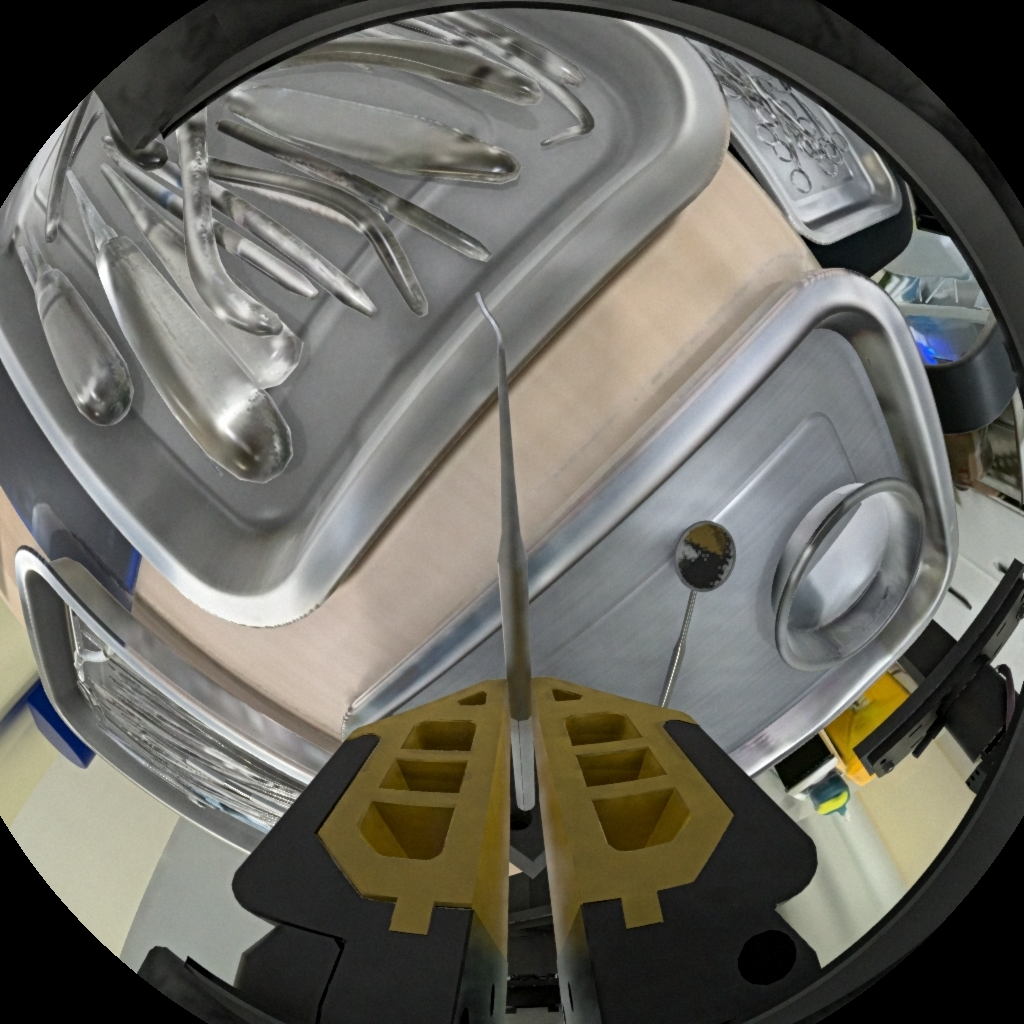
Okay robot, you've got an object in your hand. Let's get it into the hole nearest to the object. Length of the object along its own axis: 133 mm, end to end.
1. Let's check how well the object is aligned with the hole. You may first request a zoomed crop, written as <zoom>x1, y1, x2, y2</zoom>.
<zoom>480, 740, 580, 840</zoom>
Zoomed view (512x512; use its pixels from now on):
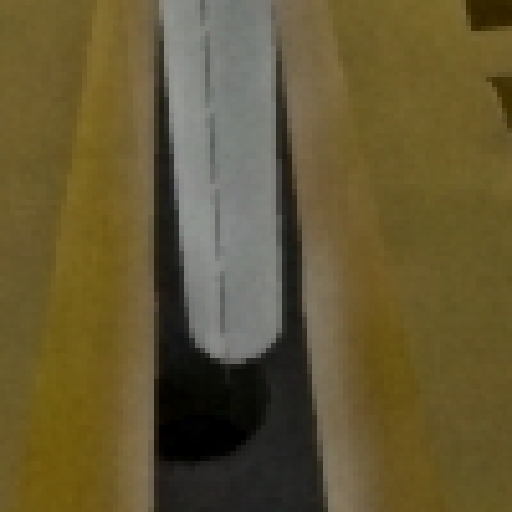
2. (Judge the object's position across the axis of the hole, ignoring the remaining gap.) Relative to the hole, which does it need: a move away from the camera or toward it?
away
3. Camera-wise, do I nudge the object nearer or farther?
farther
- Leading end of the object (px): (235, 328)
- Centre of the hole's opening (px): (189, 396)
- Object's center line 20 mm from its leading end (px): (226, 171)
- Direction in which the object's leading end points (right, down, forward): [0.05, 0.92, 0.38]
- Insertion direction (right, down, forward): [0.04, 0.93, 0.37]
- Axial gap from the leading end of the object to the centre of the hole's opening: 13.6 mm
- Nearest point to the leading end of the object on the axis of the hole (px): (183, 308)
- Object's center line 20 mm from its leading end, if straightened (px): (230, 169)
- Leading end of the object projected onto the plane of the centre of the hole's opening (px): (238, 415)
